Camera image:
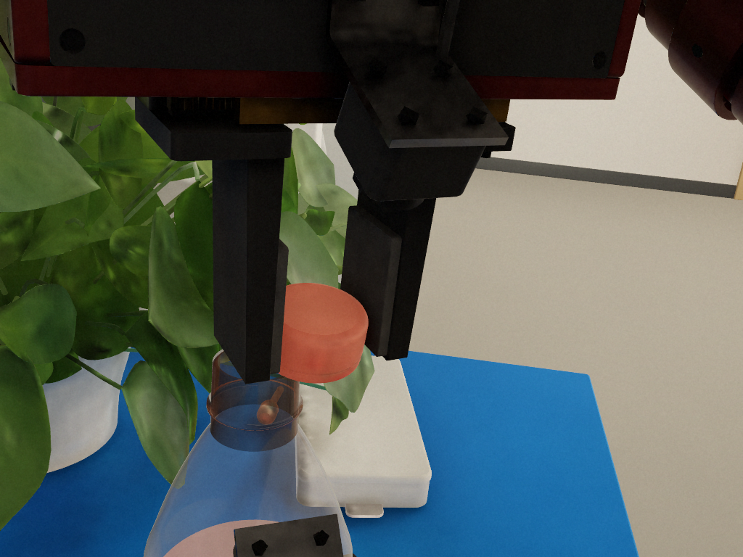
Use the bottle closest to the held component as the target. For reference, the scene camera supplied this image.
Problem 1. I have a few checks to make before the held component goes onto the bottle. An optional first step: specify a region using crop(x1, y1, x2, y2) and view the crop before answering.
crop(110, 240, 410, 540)
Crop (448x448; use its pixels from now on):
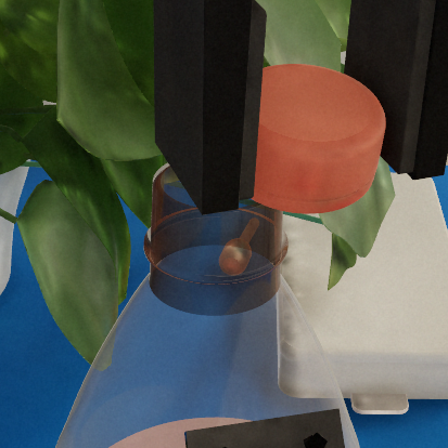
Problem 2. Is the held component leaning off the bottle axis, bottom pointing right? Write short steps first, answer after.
Bottom at (298, 165)
10 mm back along its center line: (305, 123)
If it were straight, that would be at (301, 118)
The difference has a component of 3.7 px right
At about 5.32 px/mm, that's 3.7 / 5.32 = 0.7 mm
Its top leans asin(0.7 / 10) = 4° that way, so its bottom points left
Answer: No
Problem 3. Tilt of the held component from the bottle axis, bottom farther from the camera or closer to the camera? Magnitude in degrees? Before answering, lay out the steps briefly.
If it were straight, the held component would be seen about 63° from end-on
It's seen about 53° from end-on
Its top leans 63 - 53 = 10° closer to the camera, so its bottom points farther from the camera
Answer: Farther, 10°
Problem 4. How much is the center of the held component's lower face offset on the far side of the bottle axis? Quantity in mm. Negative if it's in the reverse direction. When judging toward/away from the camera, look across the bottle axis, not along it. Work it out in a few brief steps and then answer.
Bottom at (298, 165), bottle at (218, 180)
Gap along the axis ≈ 5.6 mm
Pushed straight on, it lands at (296, 191)
Its miss has a component of 7.0 px closer to the camera
Scale that way ≈ 2.43 px/mm
Offset = 7.0 / 2.43 = 2.9 mm
Answer: -2.9
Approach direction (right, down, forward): [-0.09, 0.93, 0.37]
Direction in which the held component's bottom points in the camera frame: [-0.17, 0.84, 0.52]
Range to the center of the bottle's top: 23.8 cm
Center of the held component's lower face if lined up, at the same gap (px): (219, 155)
